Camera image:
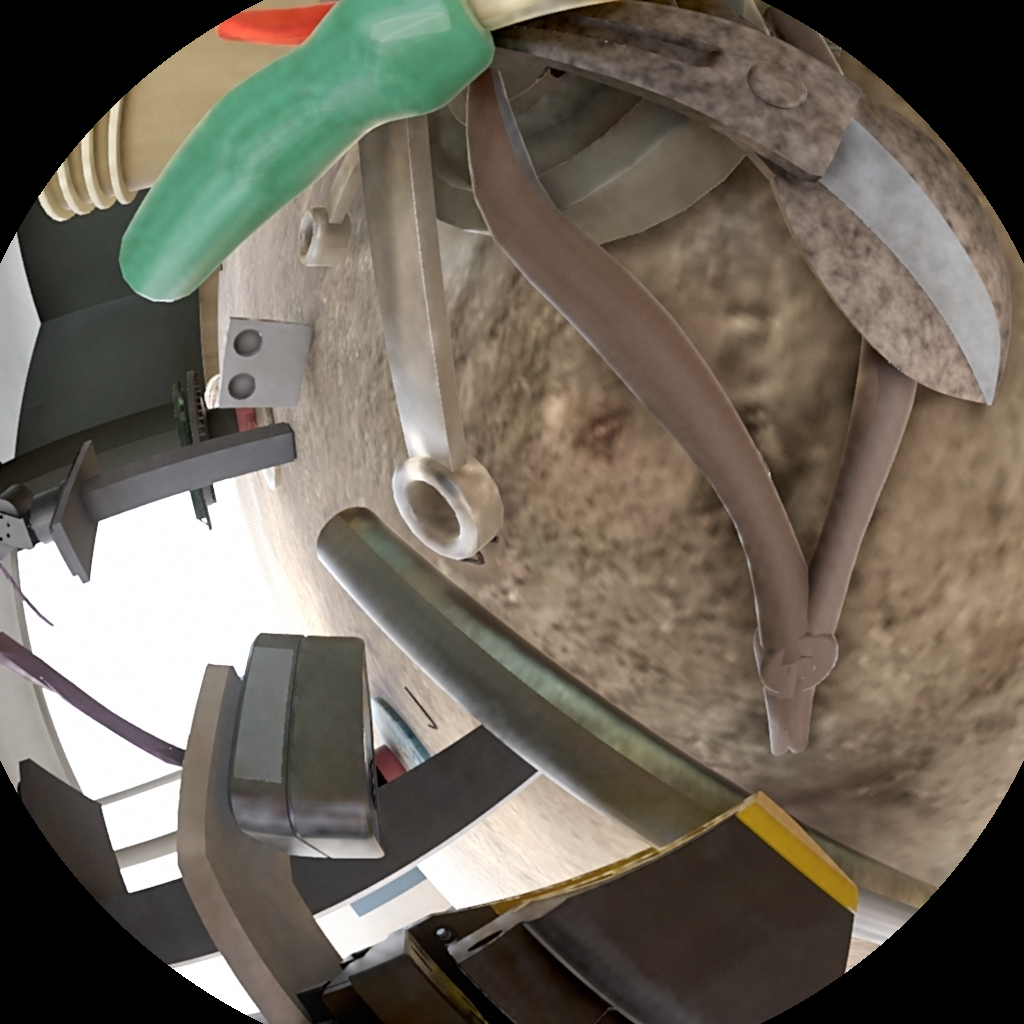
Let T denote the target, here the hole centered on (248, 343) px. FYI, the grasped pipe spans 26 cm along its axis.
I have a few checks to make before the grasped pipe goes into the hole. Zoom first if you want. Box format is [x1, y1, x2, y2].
[0, 250, 550, 800]
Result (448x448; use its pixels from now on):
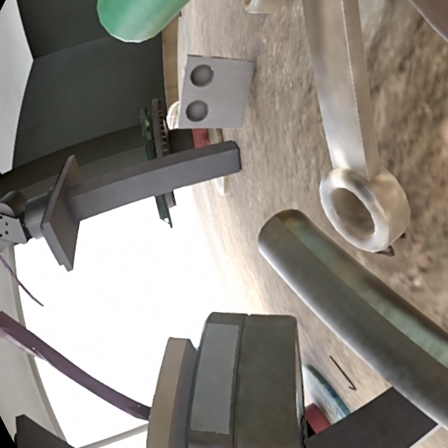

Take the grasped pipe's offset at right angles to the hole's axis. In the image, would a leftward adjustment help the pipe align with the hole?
No

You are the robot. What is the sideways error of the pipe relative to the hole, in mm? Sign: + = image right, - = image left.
-7.4 mm

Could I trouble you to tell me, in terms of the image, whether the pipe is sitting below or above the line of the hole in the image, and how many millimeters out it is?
Below, 14.5 mm

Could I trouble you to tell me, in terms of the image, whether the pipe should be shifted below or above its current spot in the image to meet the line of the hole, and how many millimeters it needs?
Above, 14.5 mm

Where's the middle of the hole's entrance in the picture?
[202, 75]

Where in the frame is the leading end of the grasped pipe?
[282, 232]

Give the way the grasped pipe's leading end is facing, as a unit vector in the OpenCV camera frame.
[-0.76, -0.49, 0.43]

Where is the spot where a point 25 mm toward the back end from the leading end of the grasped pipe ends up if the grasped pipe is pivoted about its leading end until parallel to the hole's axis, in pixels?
[307, 268]

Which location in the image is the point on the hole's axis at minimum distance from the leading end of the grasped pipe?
[287, 201]

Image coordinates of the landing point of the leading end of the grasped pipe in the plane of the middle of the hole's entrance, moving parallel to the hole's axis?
[199, 90]
